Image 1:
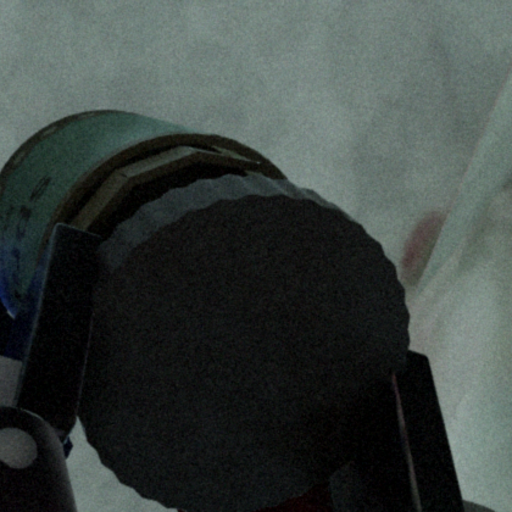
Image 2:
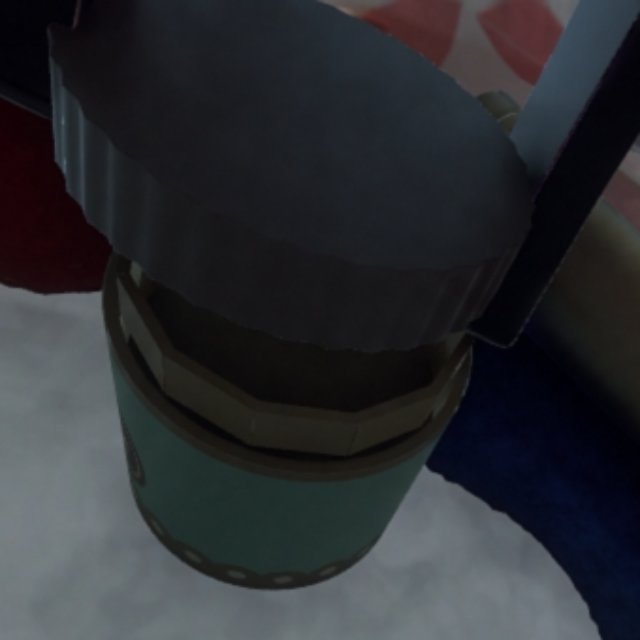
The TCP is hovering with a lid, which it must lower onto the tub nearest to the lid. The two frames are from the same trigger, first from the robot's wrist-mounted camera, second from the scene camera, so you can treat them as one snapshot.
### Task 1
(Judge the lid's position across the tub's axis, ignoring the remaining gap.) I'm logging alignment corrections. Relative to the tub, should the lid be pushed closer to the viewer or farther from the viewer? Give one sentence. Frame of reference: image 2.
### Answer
It should be pushed closer to the viewer.
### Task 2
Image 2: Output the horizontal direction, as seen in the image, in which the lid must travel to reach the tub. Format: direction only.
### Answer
right
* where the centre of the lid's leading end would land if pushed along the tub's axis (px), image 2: [294, 239]
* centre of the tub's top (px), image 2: [311, 270]
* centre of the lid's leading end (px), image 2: [301, 193]
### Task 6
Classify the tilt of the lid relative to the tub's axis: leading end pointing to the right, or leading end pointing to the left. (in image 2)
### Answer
left
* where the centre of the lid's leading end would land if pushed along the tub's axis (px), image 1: [210, 323]
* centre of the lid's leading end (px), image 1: [228, 335]
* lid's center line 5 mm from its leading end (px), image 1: [239, 349]
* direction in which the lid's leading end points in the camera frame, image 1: [-0.30, -0.37, 0.88]
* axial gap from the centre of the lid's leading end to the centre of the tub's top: 6.8 mm
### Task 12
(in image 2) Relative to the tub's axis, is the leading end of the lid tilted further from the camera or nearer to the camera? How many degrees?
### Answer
10° nearer
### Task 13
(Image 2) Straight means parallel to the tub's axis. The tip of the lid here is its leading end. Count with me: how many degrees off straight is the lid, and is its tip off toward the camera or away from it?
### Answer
10 degrees, toward the camera.
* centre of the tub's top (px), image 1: [204, 293]
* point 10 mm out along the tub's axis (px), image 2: [325, 203]
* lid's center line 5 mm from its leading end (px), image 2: [311, 150]
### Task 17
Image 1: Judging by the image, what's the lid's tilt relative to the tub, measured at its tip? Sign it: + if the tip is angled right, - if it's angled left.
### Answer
7°
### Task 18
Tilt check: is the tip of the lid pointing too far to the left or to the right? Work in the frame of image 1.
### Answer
right
